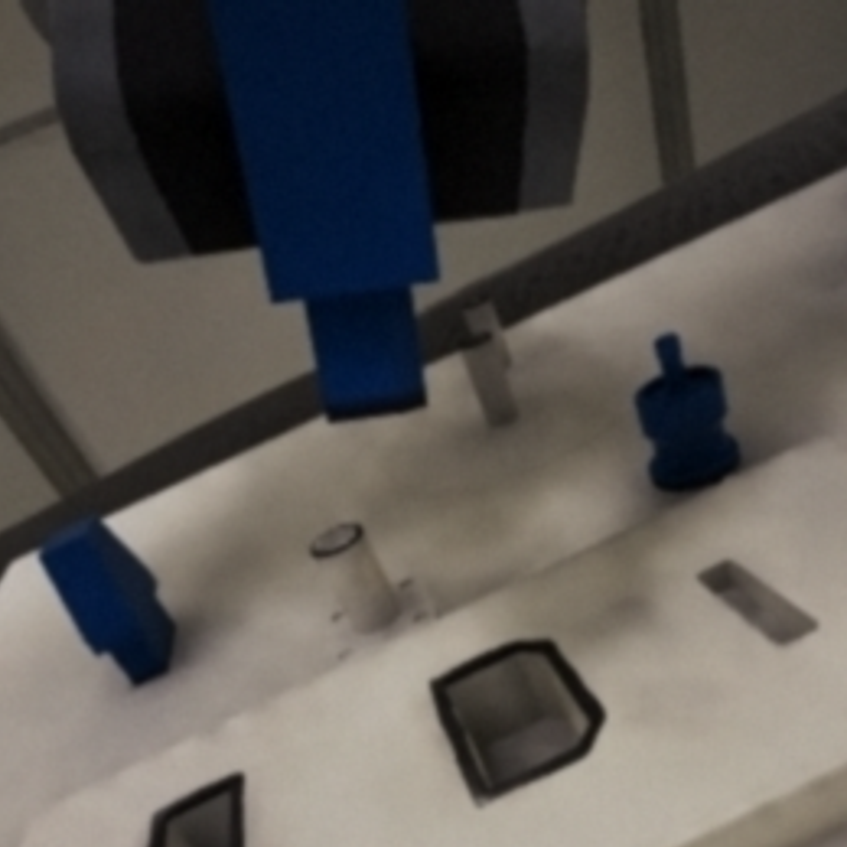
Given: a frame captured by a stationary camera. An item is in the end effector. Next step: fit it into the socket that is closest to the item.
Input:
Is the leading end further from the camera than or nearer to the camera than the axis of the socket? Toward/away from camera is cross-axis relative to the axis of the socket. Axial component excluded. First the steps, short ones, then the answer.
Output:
Leading end at (380, 402), socket at (513, 706)
Gap along the axis ≈ 32.8 mm
Pushed straight in, it lands at (506, 682)
Its miss has a component of 24.9 px further from the camera
Scale that way ≈ 5.58 px/mm
Offset = 24.9 / 5.58 = 4.5 mm
Answer: further

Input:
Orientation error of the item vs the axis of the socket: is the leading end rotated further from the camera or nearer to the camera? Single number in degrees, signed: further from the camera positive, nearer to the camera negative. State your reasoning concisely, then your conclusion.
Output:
If it were straight, the item would be seen about 76° from end-on
It's seen about 83° from end-on
Its top leans 83 - 76 = 7° further from the camera, so its leading end points nearer to the camera
Answer: -7

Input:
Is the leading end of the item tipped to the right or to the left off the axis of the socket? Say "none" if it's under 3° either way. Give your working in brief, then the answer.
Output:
Leading end at (380, 402)
20 mm back along its center line: (335, 131)
If it were straight, that would be at (266, 147)
The difference has a component of 71.1 px to the right
At about 13.4 px/mm, that's 71.1 / 13.4 = 5.3 mm
Its top leans asin(5.3 / 20) = 15° that way, so its leading end points to the left
Answer: left

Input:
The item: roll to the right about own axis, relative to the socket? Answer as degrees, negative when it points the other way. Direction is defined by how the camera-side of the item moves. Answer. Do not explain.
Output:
-8

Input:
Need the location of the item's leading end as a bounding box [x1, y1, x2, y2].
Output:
[328, 388, 427, 422]

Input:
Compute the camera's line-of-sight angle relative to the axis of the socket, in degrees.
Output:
52°

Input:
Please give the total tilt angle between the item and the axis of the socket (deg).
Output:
17°
